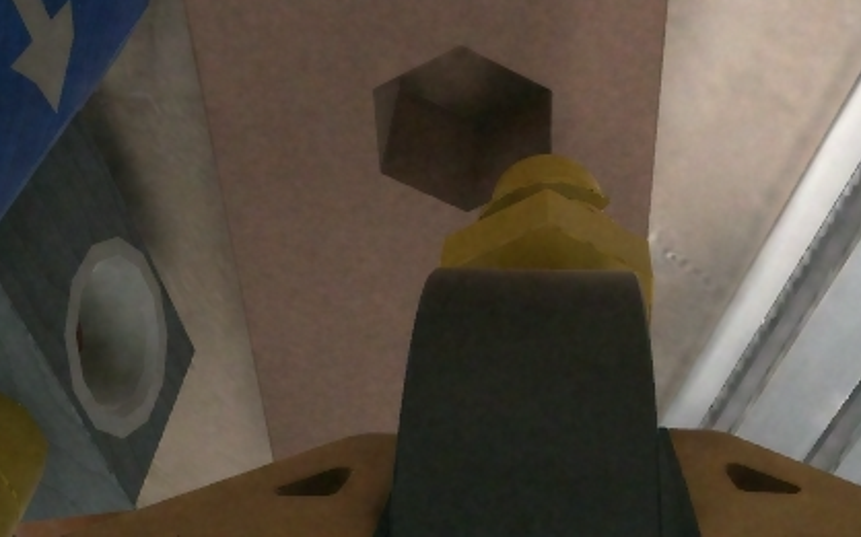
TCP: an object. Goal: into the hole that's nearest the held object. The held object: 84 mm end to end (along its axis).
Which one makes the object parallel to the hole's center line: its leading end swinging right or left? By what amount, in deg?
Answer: Left, 1 degree

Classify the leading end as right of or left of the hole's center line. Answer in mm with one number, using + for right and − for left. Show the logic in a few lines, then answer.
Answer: Leading end at [547, 195], hole at [464, 133]
Gap along the axis ≈ 11.8 mm
Pushed straight in, it lands at [547, 147]
Its miss has a component of 83.5 px right
Scale that way ≈ 6.8 px/mm
Offset = 83.5 / 6.8 = 12.3 mm
So: 12.3

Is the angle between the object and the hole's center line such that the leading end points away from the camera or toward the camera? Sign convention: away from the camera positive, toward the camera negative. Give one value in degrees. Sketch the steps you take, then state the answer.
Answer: Leading end at [547, 195]
50 mm back along its center line: [542, 463]
If it were straight, that would be at [549, 502]
The difference has a component of 36.7 px toward the camera
At about 6.75 px/mm, that's 36.7 / 6.75 = 5.4 mm
Its back end leans asin(5.4 / 50) = 6° that way, so its leading end points away from the camera
So: 6

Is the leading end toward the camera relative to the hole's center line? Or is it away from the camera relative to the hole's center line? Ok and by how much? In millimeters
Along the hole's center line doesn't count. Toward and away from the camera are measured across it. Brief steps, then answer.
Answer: Leading end at [547, 195], hole at [464, 133]
Gap along the axis ≈ 11.8 mm
Pushed straight in, it lands at [547, 147]
Its miss has a component of 9.9 px away from the camera
Scale that way ≈ 5.63 px/mm
Offset = 9.9 / 5.63 = 1.8 mm
So: Away, 1.8 mm
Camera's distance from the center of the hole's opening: 15.2 cm
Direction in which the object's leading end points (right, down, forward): [-0.01, -0.45, 0.89]
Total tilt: 6 degrees
